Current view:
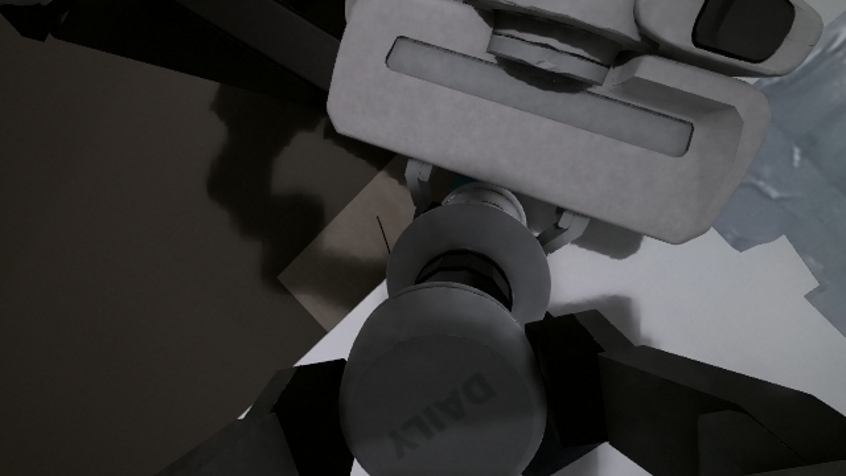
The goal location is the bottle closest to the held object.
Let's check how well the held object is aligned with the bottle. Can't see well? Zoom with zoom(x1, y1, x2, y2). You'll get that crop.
zoom(300, 166, 610, 476)
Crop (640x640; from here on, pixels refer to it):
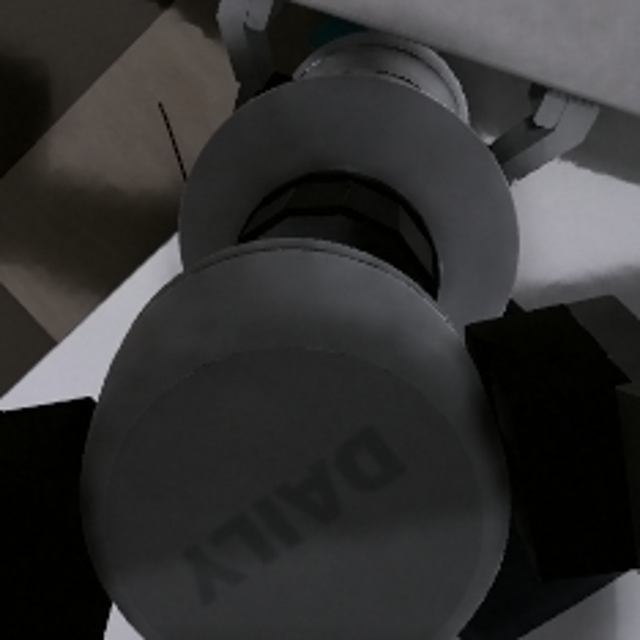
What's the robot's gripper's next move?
Tilt the held object's rear end 8° left and 4° to the far side, pivoting on its leading end. Shift the held object 0.8 mm right and 3.2 mm to the far side. Then guide it straight on.
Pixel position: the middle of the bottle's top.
(324, 311)
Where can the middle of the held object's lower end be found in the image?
(291, 411)
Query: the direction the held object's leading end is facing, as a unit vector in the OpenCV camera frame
[0.04, -0.17, 0.98]
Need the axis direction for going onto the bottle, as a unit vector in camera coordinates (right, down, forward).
[0.19, -0.21, 0.96]
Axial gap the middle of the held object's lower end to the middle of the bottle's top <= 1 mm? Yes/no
no
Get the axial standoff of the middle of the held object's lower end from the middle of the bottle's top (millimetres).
33.8 mm
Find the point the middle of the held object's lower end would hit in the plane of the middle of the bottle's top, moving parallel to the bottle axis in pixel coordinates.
(324, 291)
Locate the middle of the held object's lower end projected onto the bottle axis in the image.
(292, 438)
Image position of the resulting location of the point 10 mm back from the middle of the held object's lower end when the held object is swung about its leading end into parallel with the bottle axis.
(276, 467)
